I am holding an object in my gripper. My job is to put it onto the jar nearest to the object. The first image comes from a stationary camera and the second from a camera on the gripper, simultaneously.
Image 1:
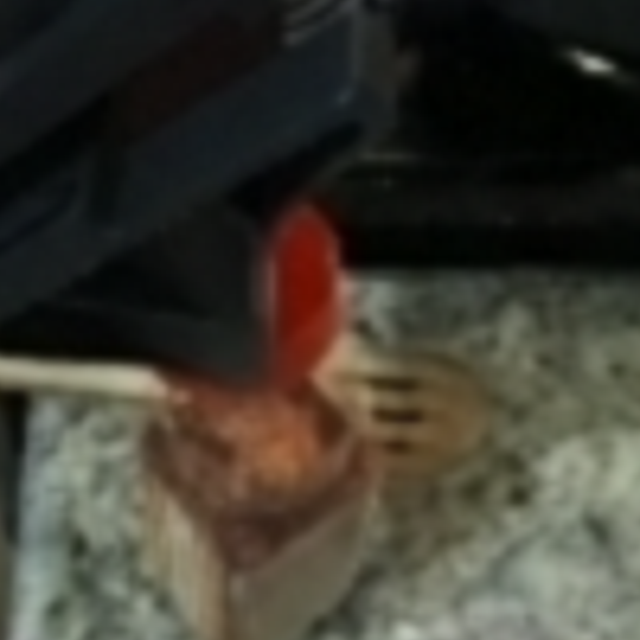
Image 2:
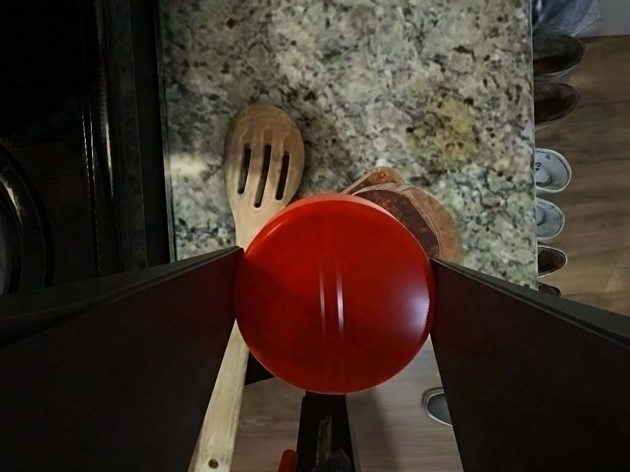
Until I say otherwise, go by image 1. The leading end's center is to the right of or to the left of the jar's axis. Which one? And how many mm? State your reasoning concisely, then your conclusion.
Leading end at x=239, y=310, jar at x=264, y=382
Gap along the axis ≈ 4.8 mm
Pushed straight on, it lands at x=239, y=320
Its miss has a component of 28.1 px to the left
Scale that way ≈ 3.76 px/mm
Offset = 28.1 / 3.76 = 7.5 mm
=> 7.5 mm left

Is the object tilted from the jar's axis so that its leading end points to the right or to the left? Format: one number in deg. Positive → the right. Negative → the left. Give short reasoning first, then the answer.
Leading end at x=239, y=310
10 mm back along its center line: x=234, y=288
If it were straight, that would be at x=239, y=288
The difference has a component of 5.7 px to the left
At about 3.86 px/mm, that's 5.7 / 3.86 = 1.5 mm
Its rear end leans asin(1.5 / 10) = 9° that way, so its leading end points to the right
=> 9

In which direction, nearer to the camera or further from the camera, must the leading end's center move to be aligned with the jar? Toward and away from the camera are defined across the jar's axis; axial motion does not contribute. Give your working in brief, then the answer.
Image 1: leading end at x=239, y=310, jar at x=264, y=382
Image 2: leading end at x=332, y=279, jar at x=389, y=257
Let g be the gap along the axis, d the offset away from image 1's camera, and s the offset to the right in image 1
s ≈ -7.5 mm
In image 1 it looks 19.1 mm out along the axis: 0.51 g + 0.86 d + 0.02 s = 19.1
In image 2 it looks -13.0 mm out along the axis: 0.21 g - 0.88 d - 0.43 s = -13.0
Solving: g = 4.7 mm, d = 19.6 mm
=> Nearer
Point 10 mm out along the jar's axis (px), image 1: x=265, y=362
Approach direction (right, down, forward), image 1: [-0.13, 0.61, 0.79]
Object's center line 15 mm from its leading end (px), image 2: x=333, y=295
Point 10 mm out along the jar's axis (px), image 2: x=395, y=260
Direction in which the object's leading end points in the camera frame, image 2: [0.02, -0.18, 0.98]
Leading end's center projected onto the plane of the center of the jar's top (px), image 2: x=332, y=277
